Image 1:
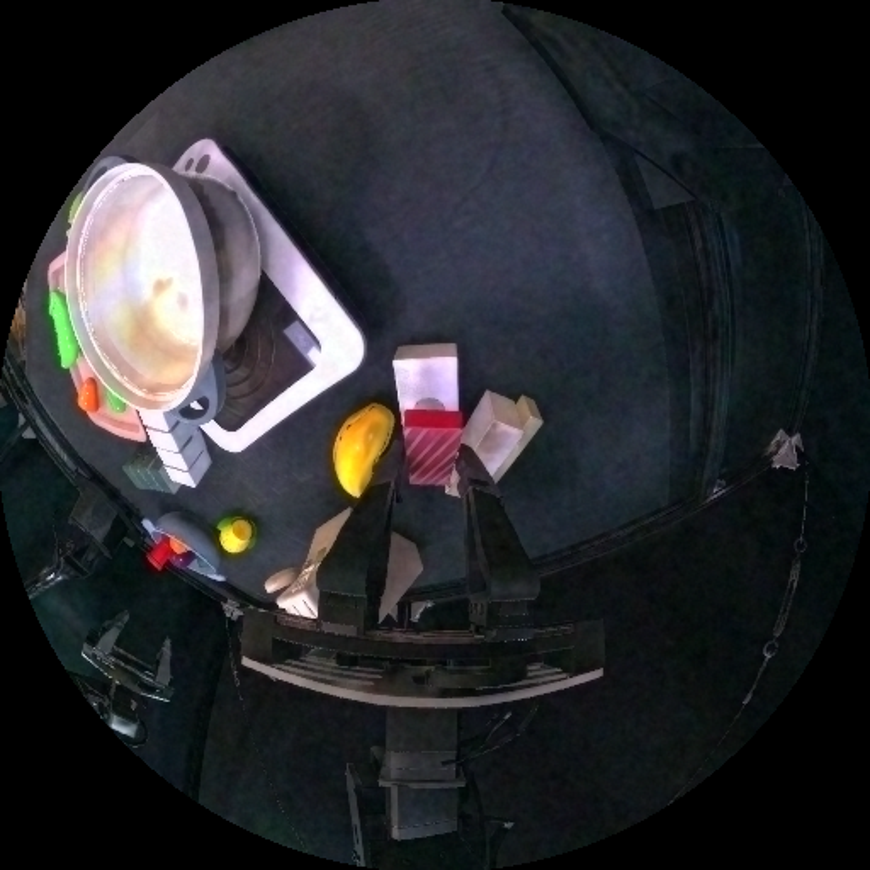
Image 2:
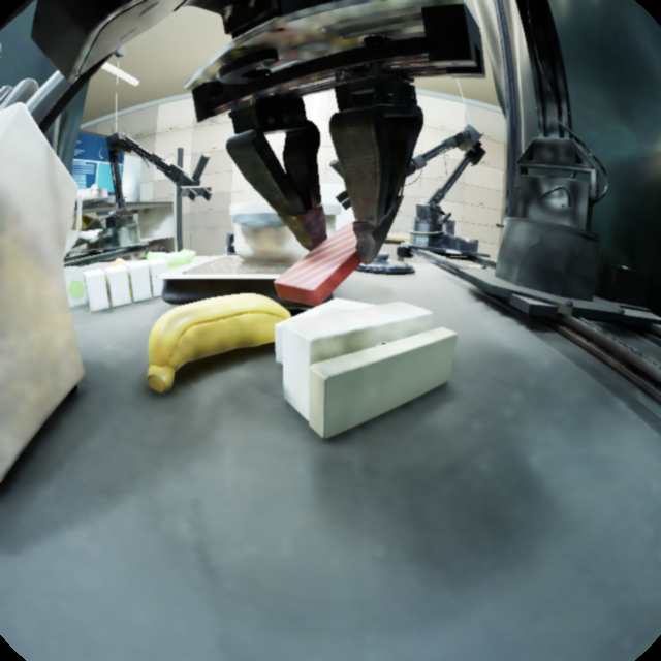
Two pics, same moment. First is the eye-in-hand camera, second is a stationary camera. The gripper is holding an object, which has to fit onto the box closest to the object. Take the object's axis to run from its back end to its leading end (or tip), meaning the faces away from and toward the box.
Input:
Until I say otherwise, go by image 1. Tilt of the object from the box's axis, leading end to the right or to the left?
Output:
left

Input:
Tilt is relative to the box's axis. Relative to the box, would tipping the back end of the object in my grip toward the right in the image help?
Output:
No

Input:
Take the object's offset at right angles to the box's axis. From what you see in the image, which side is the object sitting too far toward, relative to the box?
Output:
The right

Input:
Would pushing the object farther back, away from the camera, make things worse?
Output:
Yes

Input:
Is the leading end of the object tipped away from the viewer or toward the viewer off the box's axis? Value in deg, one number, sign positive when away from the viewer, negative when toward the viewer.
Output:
-24

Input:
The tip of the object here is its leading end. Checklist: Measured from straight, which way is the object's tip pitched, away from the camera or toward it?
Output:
The tip is pitched 24° toward the camera.
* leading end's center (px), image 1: [431, 446]
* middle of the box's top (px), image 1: [429, 411]
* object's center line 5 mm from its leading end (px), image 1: [431, 455]
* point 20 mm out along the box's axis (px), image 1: [428, 432]
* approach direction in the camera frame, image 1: [0.03, -0.63, 0.78]
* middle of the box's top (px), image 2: [335, 312]
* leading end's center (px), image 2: [338, 263]
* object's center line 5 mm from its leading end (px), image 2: [337, 255]
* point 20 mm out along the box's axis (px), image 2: [337, 278]
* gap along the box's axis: 28.9 mm
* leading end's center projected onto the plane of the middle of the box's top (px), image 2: [336, 314]
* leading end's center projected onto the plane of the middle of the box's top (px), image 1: [433, 415]

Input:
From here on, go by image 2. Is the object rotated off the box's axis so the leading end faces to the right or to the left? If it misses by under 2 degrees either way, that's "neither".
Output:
right

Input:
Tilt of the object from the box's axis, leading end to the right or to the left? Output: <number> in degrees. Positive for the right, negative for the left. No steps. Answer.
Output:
+12

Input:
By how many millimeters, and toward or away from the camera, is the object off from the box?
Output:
3.4 mm toward the camera.

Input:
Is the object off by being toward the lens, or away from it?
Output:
Toward the lens, 3.4 mm.
